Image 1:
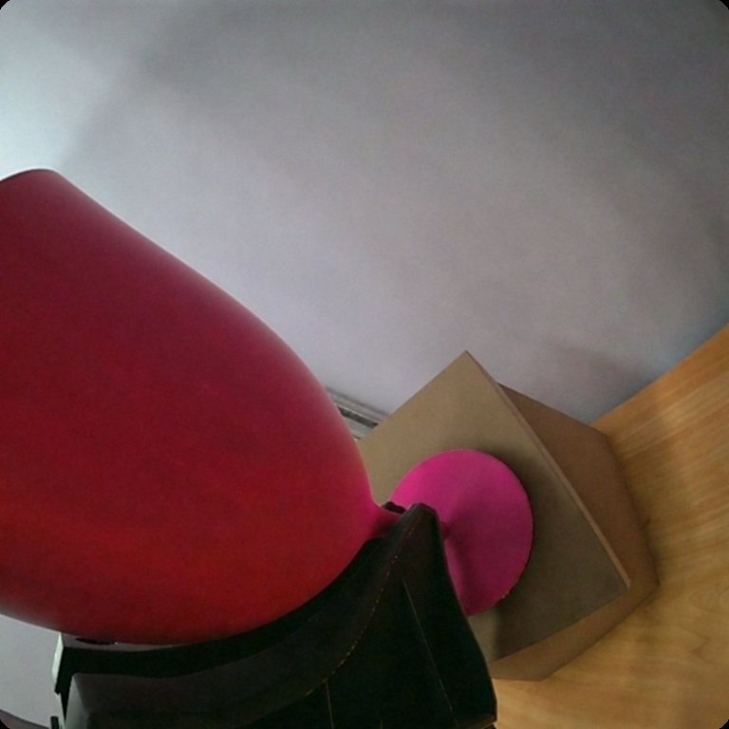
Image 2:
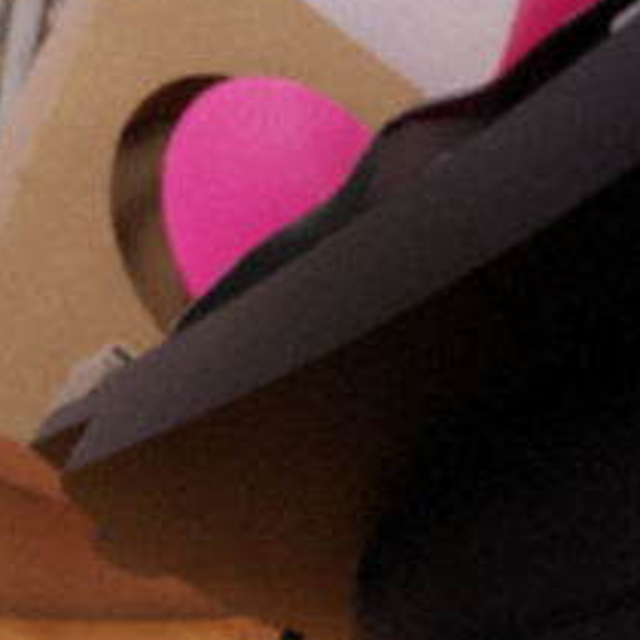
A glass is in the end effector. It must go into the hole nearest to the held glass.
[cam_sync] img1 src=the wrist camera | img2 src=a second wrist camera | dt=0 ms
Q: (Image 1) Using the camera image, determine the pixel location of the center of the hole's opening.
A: [450, 534]
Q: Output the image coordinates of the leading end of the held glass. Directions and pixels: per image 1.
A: [449, 533]
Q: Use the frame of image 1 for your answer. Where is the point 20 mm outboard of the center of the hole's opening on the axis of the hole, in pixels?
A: [427, 530]
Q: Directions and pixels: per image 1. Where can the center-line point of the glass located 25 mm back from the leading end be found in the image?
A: [416, 528]
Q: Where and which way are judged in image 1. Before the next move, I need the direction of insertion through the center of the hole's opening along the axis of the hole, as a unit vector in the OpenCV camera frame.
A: [0.66, 0.45, 0.60]
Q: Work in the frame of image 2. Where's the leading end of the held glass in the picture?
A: [313, 232]
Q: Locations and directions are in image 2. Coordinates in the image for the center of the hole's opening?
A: [270, 230]
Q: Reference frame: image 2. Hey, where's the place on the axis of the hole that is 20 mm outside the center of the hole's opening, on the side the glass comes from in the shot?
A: [330, 196]
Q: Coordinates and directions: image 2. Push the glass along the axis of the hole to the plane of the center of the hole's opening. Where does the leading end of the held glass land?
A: [283, 248]
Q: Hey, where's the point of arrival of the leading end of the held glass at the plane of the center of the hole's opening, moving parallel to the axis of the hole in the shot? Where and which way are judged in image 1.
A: [459, 535]
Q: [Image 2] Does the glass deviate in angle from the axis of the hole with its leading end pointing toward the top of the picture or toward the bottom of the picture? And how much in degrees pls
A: 1° down
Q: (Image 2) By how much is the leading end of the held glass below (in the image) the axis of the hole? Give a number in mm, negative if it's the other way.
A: 5
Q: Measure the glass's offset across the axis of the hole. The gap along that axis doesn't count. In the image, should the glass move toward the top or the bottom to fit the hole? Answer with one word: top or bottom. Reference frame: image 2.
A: top
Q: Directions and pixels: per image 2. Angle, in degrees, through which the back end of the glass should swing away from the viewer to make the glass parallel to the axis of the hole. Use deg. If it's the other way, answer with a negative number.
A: 1
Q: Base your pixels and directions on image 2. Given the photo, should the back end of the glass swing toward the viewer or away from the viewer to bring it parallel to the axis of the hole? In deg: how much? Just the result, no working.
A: 1° away
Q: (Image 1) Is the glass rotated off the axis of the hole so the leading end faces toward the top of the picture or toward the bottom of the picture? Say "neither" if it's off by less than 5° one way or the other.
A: neither
